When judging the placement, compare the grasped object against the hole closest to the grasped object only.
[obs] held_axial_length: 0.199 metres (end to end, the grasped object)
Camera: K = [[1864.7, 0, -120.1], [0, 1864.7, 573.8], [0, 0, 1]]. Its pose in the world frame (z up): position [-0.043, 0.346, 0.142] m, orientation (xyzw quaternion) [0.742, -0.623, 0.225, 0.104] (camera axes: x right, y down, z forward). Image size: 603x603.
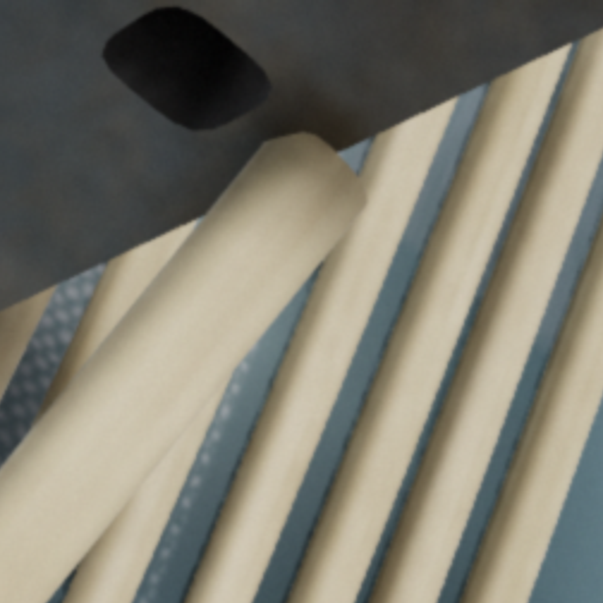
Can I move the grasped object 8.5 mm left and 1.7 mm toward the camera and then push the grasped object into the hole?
No. Tilt the grasped object's tail end 14 deg right and 12 deg toward the camera, pivoting on its leading end. Then make that move, and push it straight in.
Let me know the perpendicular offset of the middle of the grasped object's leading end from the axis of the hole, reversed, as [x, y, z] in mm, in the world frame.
[2.8, 7.9, -2.2]
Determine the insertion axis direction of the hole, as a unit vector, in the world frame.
[0.94, -0.34, 0.00]
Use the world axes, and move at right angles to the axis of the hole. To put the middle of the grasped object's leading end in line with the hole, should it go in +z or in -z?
-z
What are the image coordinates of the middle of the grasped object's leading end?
[320, 166]
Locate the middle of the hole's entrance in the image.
[185, 71]
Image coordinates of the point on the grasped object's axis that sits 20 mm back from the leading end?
[88, 454]
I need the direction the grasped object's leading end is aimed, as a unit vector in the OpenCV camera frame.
[0.63, -0.77, 0.12]
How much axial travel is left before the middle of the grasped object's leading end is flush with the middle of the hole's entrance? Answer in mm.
1.0 mm
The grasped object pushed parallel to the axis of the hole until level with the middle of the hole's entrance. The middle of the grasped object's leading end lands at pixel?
[326, 152]
